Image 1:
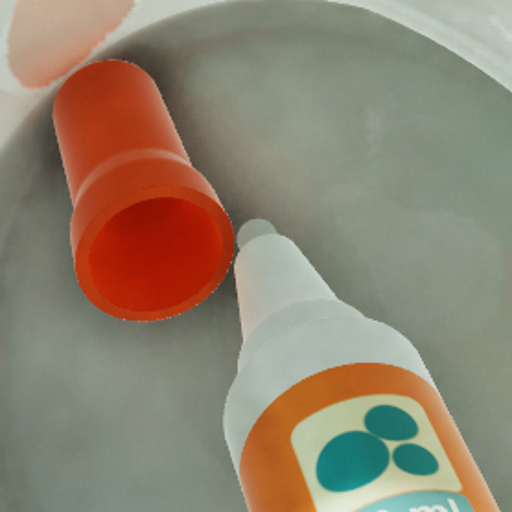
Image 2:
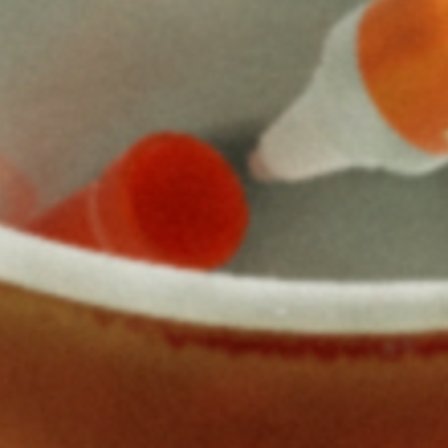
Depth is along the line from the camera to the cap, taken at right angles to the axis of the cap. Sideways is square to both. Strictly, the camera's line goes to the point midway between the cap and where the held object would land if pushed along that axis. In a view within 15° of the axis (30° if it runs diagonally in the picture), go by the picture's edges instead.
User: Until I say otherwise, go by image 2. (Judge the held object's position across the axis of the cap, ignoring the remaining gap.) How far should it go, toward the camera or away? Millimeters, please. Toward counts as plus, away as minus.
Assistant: +9 mm
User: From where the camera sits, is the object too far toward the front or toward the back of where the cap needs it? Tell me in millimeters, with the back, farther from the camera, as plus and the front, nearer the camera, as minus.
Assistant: +9 mm
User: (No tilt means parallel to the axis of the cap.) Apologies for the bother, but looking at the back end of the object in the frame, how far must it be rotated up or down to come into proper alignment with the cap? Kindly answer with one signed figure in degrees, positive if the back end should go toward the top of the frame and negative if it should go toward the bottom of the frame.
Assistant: -3°
